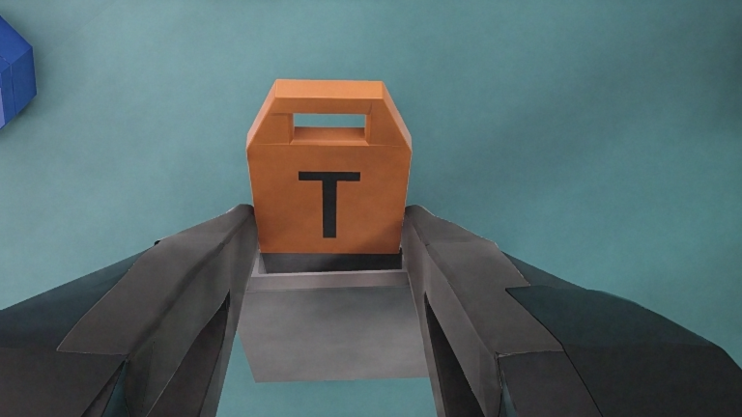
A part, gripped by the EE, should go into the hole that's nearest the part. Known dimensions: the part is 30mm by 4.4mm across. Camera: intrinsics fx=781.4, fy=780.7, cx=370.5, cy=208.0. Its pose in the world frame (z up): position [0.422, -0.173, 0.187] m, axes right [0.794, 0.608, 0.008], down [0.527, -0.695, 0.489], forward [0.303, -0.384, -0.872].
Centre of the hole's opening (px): [330, 260]
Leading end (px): [329, 245]
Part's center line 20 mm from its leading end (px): [329, 189]
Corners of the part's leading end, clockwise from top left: [261, 236], [398, 237], [399, 254], [259, 253]
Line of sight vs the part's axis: 33 deg
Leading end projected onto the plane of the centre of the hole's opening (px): [330, 251]
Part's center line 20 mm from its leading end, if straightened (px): [322, 188]
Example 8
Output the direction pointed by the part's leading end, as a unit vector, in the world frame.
[0.52, -0.74, -0.42]
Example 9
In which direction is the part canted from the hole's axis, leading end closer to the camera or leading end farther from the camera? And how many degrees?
1 deg farther
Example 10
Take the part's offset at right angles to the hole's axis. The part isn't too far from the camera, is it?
Yes, it is.
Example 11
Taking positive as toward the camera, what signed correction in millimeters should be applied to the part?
+2.4 mm
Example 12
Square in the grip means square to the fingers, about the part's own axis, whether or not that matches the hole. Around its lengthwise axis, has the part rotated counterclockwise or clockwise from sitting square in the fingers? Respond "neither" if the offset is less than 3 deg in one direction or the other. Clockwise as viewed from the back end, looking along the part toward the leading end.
neither
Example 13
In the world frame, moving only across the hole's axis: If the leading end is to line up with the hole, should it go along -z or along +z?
+z
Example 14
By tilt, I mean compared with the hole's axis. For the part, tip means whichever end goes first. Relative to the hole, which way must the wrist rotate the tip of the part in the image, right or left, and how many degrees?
Right, 4 degrees
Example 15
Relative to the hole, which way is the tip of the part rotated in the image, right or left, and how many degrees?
Left, 4 degrees
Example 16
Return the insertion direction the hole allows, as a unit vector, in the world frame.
[0.58, -0.71, -0.40]
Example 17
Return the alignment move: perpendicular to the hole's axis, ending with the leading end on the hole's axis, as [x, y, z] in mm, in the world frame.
[0.6, -0.7, 2.2]
